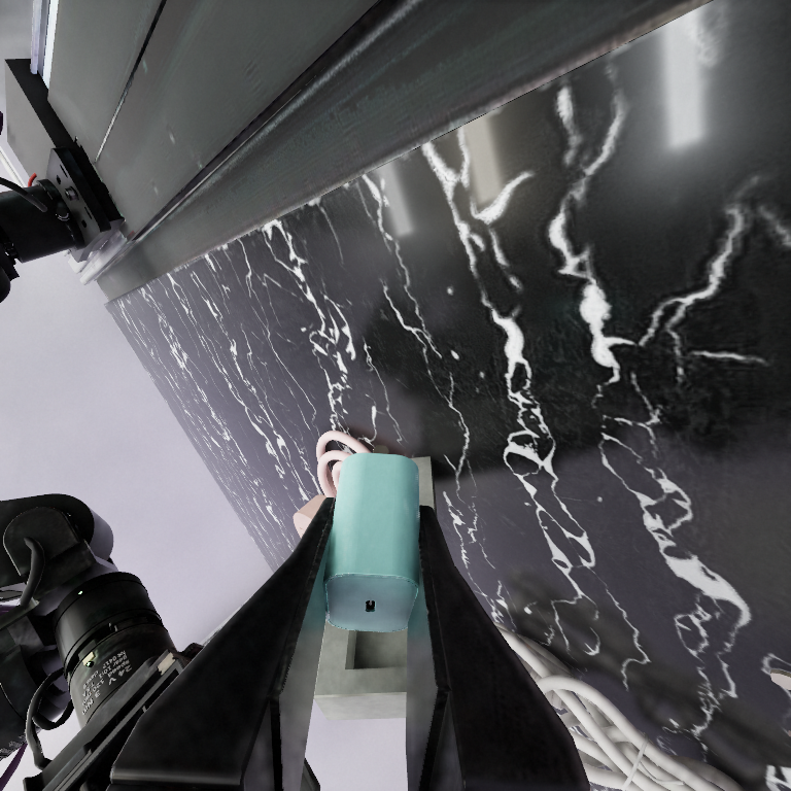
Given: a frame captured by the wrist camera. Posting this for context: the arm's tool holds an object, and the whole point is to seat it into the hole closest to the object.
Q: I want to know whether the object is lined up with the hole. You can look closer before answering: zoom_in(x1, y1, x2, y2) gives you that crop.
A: zoom_in(200, 430, 480, 710)
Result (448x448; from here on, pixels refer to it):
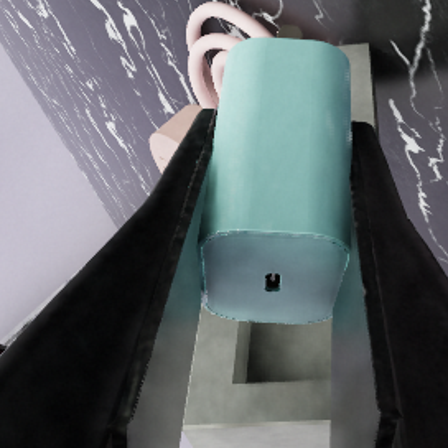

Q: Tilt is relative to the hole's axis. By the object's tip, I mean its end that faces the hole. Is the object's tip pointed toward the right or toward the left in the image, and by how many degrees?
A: Toward the left, 9°

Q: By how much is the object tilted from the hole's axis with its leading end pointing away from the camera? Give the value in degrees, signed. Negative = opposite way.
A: 11

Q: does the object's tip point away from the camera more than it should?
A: yes

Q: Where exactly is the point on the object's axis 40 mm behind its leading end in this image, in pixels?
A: x=283, y=130

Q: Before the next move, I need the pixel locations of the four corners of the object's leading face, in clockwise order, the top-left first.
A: x=243, y=142, x=319, y=147, x=316, y=325, x=222, y=320

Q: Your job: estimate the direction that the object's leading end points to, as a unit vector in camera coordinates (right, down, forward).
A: [-0.08, 0.74, 0.67]

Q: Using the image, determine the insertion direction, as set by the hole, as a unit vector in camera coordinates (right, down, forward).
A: [0.14, 0.82, 0.56]

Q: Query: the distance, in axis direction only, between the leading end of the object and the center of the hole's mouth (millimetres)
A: 28.9 mm

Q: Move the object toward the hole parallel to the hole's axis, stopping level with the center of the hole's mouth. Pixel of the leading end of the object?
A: x=295, y=289

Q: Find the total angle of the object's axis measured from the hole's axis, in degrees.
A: 15°
